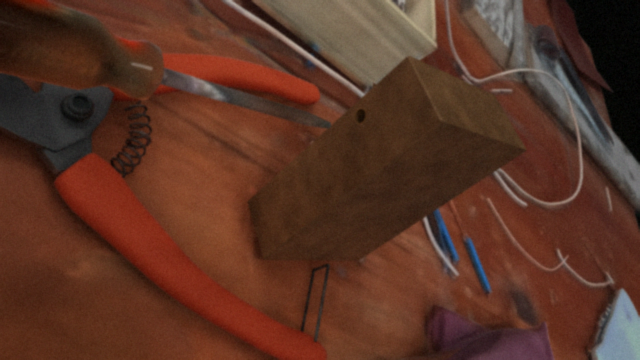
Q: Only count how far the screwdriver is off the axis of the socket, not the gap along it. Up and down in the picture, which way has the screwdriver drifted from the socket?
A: Down
